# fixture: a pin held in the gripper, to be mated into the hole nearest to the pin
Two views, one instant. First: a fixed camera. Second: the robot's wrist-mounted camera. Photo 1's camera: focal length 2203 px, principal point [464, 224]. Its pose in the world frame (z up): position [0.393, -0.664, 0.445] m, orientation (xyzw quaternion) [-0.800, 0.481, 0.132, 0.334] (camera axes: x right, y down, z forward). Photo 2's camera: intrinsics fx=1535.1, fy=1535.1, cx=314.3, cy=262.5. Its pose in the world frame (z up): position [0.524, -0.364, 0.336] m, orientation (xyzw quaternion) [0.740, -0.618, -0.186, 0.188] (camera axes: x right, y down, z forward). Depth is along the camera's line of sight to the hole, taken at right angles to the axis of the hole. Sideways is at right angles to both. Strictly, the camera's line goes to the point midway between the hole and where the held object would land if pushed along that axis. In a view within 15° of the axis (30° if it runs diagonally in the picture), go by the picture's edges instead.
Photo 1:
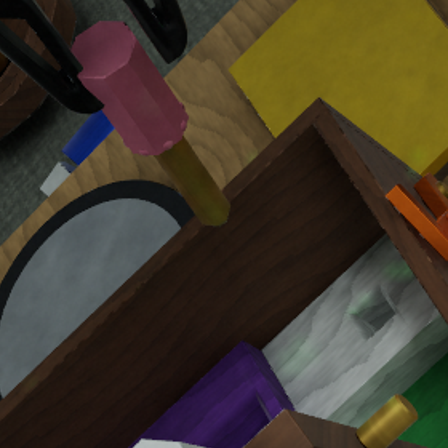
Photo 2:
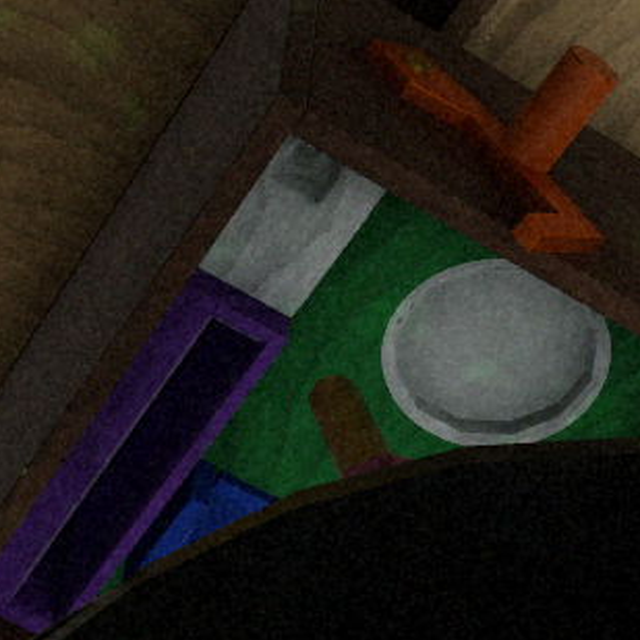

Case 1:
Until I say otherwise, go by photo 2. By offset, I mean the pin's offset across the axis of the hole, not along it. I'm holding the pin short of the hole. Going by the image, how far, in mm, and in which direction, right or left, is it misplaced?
5.4 mm, right
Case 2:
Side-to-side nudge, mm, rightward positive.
-5.4 mm
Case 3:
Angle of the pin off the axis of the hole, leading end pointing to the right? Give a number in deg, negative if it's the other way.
-12
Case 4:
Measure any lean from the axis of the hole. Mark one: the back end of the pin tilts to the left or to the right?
right
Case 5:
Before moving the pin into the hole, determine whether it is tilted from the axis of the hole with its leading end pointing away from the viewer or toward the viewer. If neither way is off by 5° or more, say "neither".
Away
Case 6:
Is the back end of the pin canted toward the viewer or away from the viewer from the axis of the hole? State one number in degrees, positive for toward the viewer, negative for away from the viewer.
12
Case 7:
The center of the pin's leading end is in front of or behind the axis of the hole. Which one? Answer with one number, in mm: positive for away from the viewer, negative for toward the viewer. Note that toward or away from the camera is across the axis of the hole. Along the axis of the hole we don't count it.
2.3
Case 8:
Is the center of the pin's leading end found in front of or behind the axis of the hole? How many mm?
2.3 mm behind
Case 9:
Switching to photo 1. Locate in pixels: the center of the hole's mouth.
[372, 312]
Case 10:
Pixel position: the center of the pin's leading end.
[219, 218]
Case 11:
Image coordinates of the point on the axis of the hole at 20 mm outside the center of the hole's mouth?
[312, 272]
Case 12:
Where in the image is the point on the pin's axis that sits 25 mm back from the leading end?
[165, 141]
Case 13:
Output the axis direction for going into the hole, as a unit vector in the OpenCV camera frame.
[0.53, 0.41, 0.74]
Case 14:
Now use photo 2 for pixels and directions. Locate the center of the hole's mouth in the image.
[306, 172]
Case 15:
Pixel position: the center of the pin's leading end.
[328, 387]
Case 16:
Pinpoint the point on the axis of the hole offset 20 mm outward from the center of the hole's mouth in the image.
[300, 237]
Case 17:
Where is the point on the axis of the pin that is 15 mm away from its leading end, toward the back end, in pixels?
[354, 441]
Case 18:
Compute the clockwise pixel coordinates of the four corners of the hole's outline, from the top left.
[298, 138], [344, 165], [315, 205], [269, 179]
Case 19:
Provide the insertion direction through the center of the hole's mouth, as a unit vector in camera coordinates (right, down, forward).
[0.04, -0.51, 0.86]
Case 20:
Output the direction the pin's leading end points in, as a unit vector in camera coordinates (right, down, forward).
[-0.19, -0.34, 0.92]
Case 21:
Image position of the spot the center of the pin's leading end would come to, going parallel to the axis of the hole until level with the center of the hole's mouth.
[340, 189]
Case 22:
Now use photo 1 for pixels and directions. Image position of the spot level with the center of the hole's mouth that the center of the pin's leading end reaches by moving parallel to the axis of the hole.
[386, 329]
